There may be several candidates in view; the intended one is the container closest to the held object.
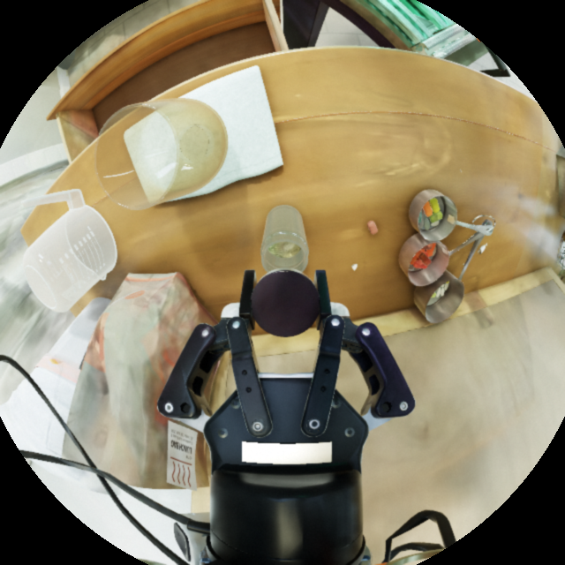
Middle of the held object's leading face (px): (285, 300)
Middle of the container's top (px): (284, 260)
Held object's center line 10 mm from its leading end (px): (285, 304)
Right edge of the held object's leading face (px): (317, 299)
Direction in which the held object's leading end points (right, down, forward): [0.02, -0.19, 0.98]
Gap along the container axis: 42.6 mm
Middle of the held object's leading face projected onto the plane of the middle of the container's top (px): (284, 265)
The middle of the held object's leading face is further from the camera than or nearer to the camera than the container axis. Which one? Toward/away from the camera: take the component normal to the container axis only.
Further
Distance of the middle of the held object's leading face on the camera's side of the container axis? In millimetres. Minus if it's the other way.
-4.9
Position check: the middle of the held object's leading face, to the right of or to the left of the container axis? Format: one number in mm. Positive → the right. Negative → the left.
+0.1
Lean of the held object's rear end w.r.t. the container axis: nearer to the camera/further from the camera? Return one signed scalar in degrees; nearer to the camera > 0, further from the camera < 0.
+27.2
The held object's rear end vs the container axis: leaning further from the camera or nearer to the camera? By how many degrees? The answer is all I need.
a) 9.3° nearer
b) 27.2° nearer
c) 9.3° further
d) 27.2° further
b
